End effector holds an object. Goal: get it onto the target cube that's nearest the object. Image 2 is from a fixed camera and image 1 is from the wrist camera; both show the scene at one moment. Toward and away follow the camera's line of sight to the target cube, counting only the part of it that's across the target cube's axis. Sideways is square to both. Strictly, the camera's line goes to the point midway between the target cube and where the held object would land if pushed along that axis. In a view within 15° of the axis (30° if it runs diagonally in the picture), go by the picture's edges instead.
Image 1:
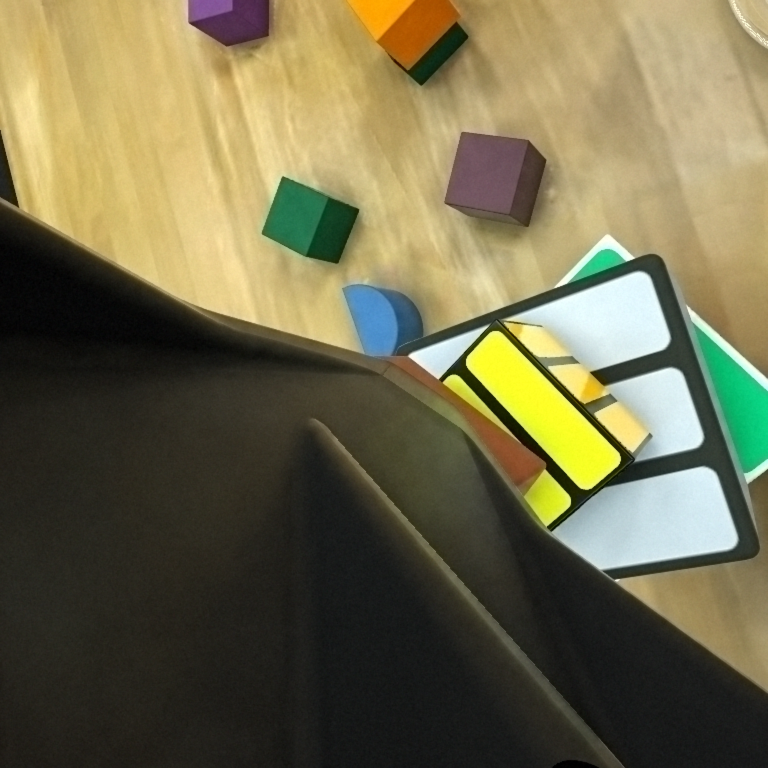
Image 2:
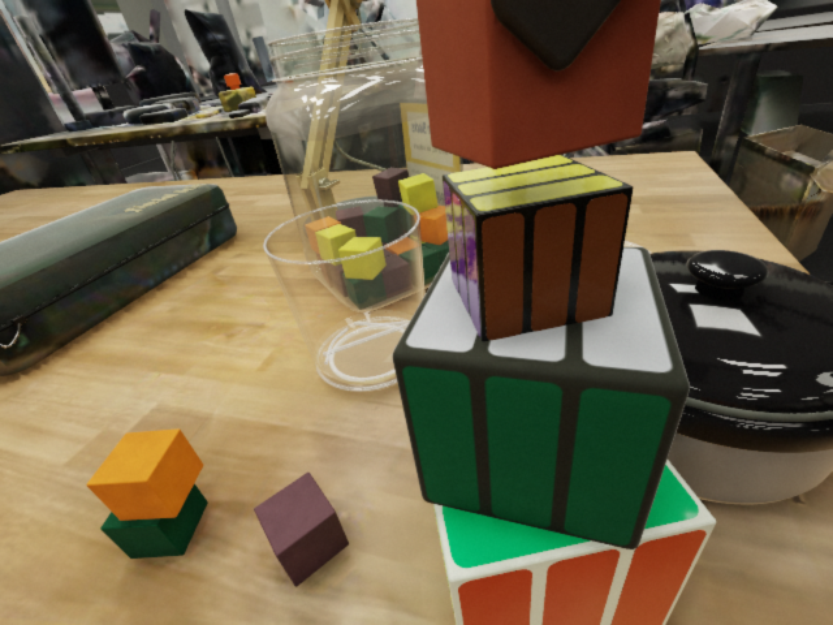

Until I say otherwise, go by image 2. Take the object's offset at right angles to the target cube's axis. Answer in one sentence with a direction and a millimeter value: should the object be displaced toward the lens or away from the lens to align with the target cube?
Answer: It should be displaced 8.2 mm away from the lens.
